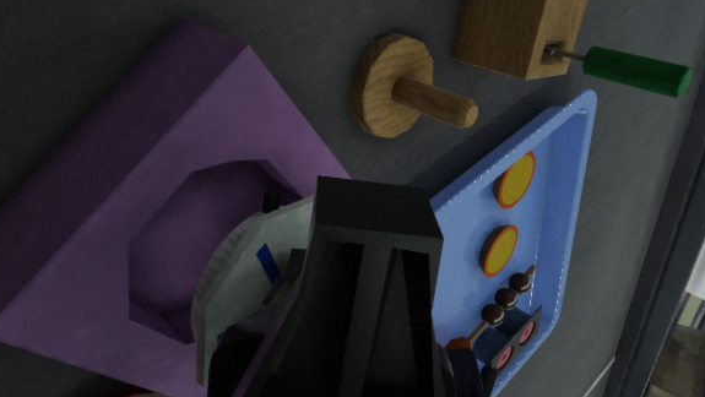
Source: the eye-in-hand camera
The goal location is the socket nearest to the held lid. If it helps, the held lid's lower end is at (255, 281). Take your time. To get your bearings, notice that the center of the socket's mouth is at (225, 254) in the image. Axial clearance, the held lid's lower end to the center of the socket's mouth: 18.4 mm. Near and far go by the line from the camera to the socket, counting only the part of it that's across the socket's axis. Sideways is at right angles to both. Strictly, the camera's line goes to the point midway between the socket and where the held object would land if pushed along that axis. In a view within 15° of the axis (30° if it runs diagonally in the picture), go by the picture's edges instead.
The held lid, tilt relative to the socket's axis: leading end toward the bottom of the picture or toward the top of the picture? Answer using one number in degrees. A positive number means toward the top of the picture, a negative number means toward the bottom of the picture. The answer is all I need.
-9
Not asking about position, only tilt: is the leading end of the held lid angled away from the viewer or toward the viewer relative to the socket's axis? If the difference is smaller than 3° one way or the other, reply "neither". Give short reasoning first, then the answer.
If it were straight, the held lid would be seen about 49° from end-on
It's seen about 56° from end-on
Its back end leans 56 - 49 = 7° away from the viewer, so its leading end points toward the viewer
Answer: Toward
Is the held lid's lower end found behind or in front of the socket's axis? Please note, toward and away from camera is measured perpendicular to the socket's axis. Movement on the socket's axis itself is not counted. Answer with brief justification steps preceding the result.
Leading end at (255, 281), socket at (225, 254)
Gap along the axis ≈ 18.4 mm
Pushed straight in, it lands at (230, 258)
Its miss has a component of 6.7 px away from the viewer
Scale that way ≈ 1.76 px/mm
Offset = 6.7 / 1.76 = 3.8 mm
Answer: Behind
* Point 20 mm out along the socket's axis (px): (253, 278)
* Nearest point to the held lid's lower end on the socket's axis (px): (251, 276)
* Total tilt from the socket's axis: 11°
